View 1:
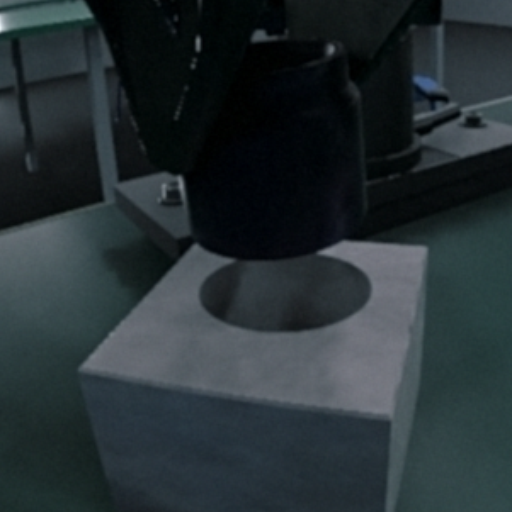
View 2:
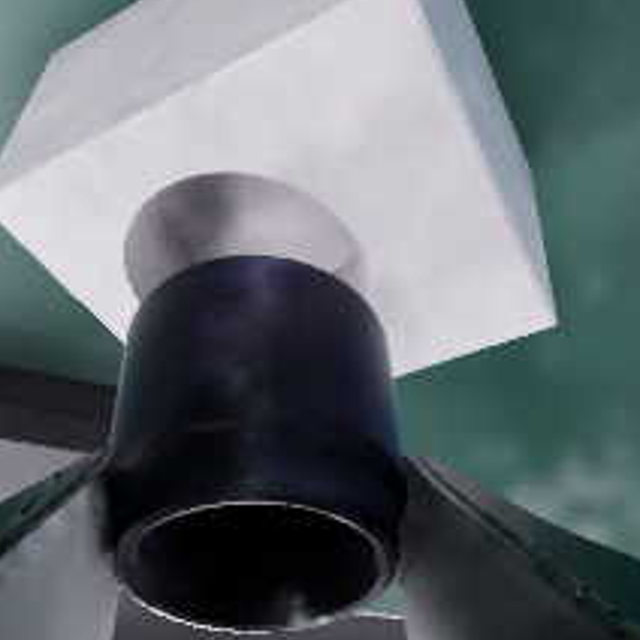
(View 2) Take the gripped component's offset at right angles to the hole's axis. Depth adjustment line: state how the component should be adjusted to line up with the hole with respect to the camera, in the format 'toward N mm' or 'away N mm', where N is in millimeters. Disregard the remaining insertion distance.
away 4 mm

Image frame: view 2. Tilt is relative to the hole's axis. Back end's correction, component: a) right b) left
b

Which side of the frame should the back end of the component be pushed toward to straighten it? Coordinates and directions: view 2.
Left

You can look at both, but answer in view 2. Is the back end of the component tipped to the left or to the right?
right

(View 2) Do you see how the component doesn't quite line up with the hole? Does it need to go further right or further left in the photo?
It needs to go further left.

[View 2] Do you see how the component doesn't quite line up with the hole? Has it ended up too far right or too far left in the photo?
It's ended up too far right.

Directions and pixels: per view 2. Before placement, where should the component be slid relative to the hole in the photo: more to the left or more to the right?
It should be slid more to the left.
